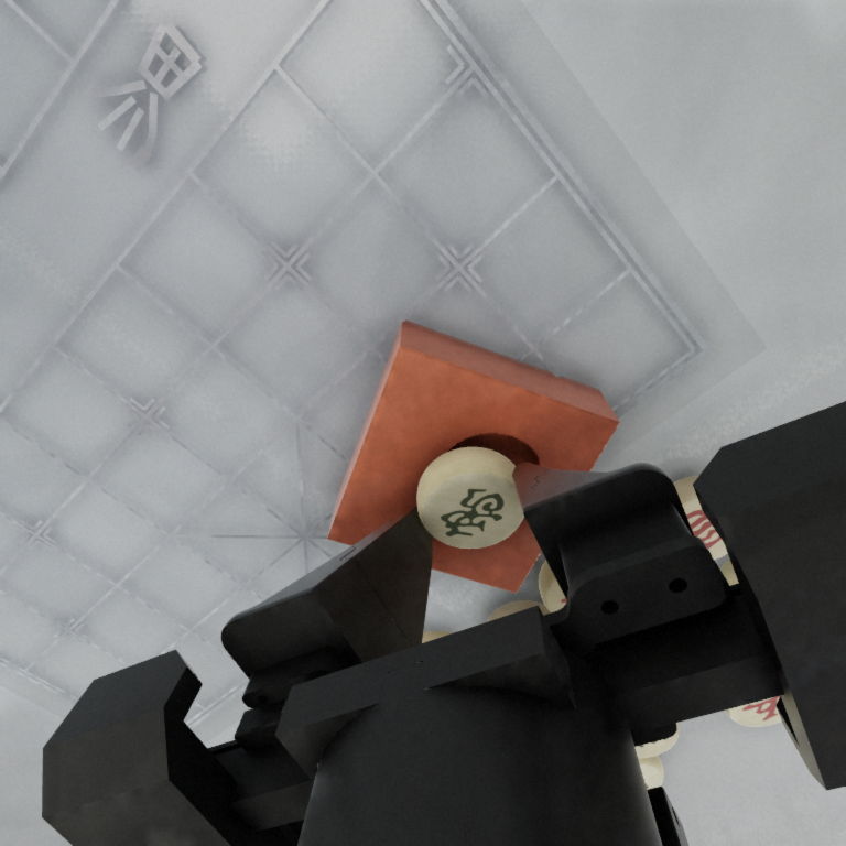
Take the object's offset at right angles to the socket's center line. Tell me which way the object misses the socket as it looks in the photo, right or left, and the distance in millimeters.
Left, 6.9 millimeters
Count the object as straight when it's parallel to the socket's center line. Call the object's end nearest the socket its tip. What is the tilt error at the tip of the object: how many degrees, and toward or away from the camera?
6° toward the camera
